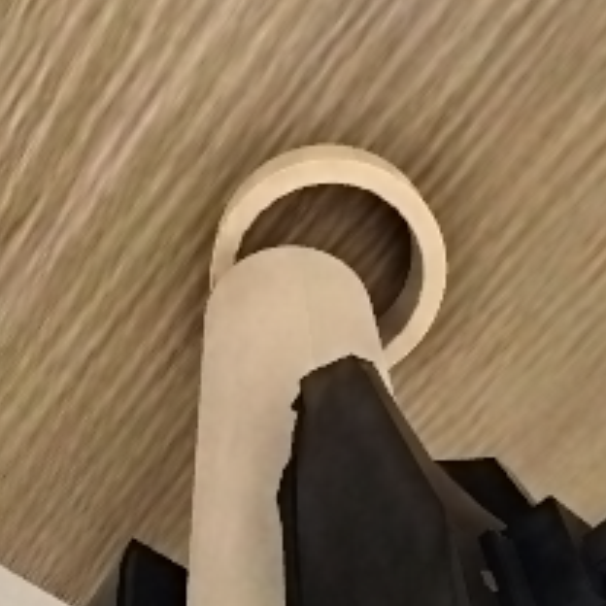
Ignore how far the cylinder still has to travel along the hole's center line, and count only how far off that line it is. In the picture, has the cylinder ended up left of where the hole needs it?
Yes

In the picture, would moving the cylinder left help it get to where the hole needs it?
No

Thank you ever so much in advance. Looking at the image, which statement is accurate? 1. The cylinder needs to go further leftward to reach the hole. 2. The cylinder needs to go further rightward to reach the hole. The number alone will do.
2

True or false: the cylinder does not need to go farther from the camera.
True

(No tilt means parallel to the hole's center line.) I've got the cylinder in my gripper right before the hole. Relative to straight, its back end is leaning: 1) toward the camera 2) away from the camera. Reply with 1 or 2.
2

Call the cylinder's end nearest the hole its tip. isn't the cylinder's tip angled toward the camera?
yes
